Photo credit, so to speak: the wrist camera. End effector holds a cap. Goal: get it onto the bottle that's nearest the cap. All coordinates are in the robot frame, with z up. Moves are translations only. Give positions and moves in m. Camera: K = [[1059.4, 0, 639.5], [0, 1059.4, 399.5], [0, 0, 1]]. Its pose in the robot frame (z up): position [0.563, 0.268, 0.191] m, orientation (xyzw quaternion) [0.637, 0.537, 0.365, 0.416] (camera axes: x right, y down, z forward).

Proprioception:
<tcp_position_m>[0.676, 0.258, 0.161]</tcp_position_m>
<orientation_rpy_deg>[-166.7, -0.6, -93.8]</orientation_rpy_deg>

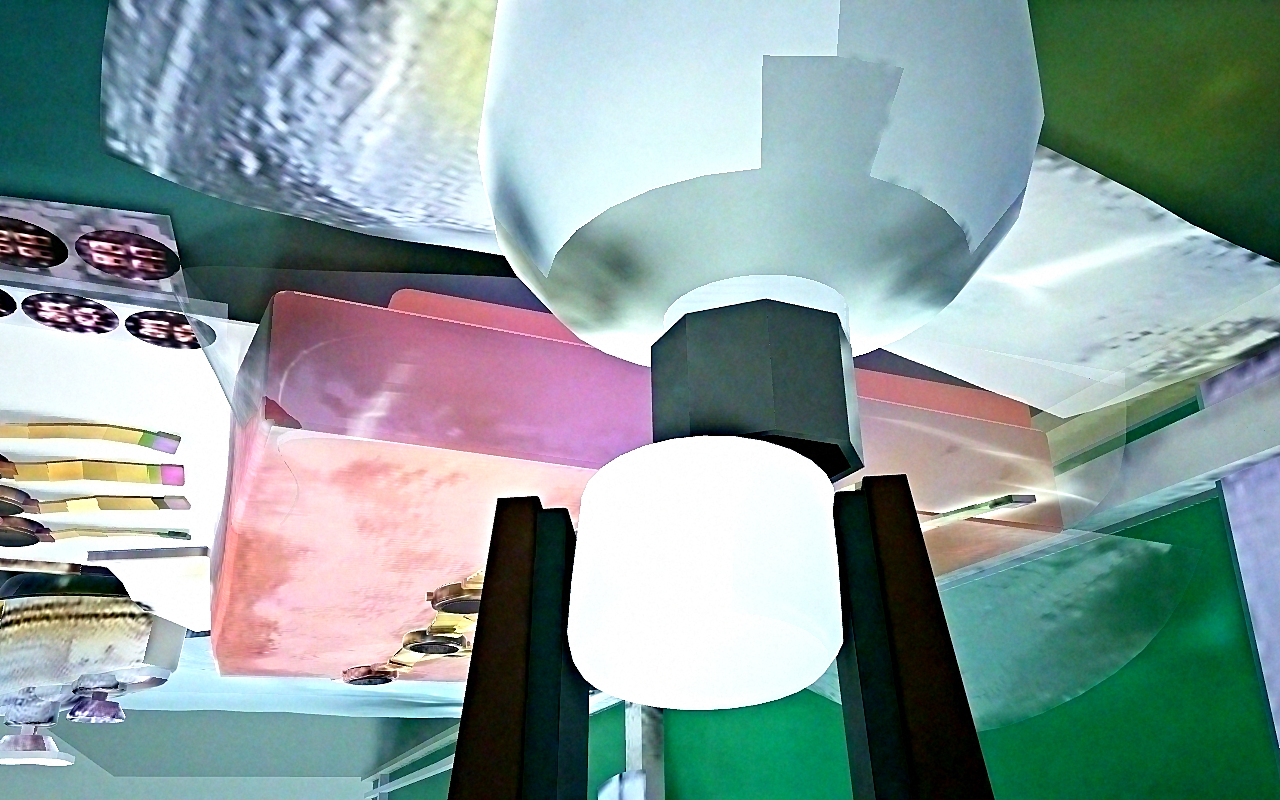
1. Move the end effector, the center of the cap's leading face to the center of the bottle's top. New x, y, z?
[0.676, 0.264, 0.157]

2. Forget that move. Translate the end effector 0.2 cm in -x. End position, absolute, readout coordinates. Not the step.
[0.674, 0.258, 0.161]

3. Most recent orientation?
[-166.7, -0.6, -93.8]
